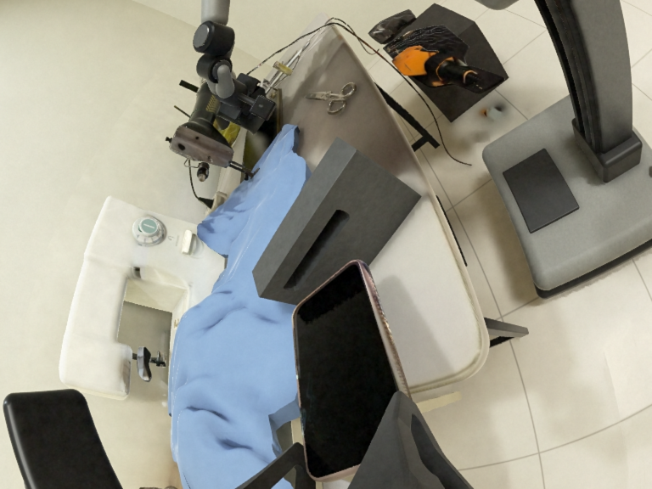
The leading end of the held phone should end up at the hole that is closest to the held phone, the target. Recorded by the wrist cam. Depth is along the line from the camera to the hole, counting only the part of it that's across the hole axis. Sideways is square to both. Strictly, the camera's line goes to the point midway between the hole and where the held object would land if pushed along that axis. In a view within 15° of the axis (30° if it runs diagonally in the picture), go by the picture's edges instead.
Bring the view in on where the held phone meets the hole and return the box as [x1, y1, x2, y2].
[230, 119, 600, 489]
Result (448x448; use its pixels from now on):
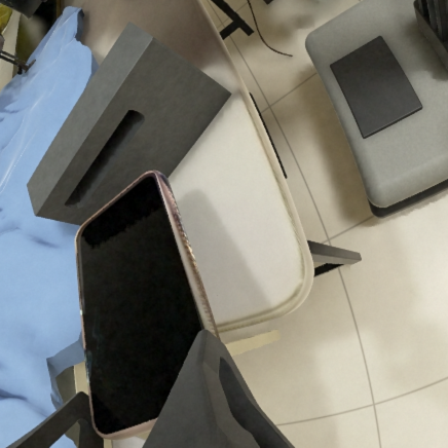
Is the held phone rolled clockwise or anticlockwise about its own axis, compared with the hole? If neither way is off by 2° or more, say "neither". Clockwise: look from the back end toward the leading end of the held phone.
clockwise
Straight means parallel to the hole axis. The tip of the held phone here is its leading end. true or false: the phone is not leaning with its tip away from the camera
false
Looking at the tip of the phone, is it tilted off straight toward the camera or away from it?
Away
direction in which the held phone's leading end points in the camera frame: [-0.12, -0.54, 0.83]
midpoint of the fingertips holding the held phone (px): [144, 373]
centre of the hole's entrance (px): [103, 163]
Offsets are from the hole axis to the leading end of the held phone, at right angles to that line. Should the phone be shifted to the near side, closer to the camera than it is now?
Yes
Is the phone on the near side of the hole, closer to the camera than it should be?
No
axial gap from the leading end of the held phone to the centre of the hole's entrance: 15.7 mm
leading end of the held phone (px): [116, 201]
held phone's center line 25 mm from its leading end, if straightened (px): [130, 227]
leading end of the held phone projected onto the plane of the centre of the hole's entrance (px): [109, 187]
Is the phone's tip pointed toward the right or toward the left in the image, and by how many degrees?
Toward the right, 12°
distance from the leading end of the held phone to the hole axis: 23.9 mm
